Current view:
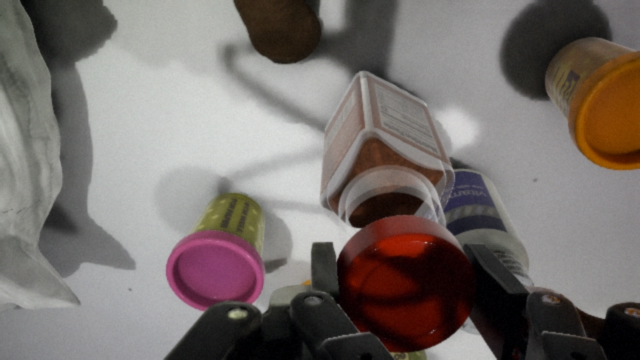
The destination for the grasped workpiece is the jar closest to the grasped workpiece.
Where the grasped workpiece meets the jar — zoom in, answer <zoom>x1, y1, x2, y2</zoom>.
<zoom>300, 120, 530, 350</zoom>
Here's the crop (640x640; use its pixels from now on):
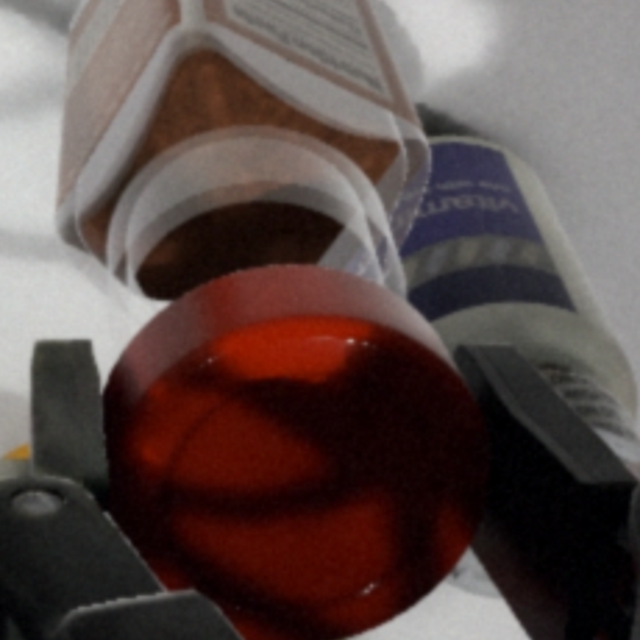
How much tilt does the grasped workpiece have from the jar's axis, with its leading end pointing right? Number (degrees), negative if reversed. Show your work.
Leading end at (277, 429)
10 mm back along its center line: (293, 476)
If it were straight, that would be at (285, 486)
The difference has a component of 9.4 px right
At about 8.82 px/mm, that's 9.4 / 8.82 = 1.1 mm
Its rear end leans asin(1.1 / 10) = 6° that way, so its leading end points left
Final answer: -6
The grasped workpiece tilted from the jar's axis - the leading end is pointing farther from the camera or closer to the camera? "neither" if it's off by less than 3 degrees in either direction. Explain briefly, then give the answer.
If it were straight, the grasped workpiece would be seen about 41° from end-on
It's seen about 34° from end-on
Its rear end leans 41 - 34 = 7° closer to the camera, so its leading end points farther from the camera
Final answer: Farther
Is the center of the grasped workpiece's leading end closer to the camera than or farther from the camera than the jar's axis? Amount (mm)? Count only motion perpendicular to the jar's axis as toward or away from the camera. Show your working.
Leading end at (277, 429), jar at (256, 312)
Gap along the axis ≈ 14.5 mm
Pushed straight on, it lands at (265, 355)
Its miss has a component of 43.6 px farther from the camera
Scale that way ≈ 6.25 px/mm
Offset = 43.6 / 6.25 = 7.0 mm
Final answer: 7.0 mm farther
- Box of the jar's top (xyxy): [107, 183, 406, 428]
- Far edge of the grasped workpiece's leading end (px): (301, 576)
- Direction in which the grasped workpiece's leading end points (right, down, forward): [-0.04, -0.36, 0.93]
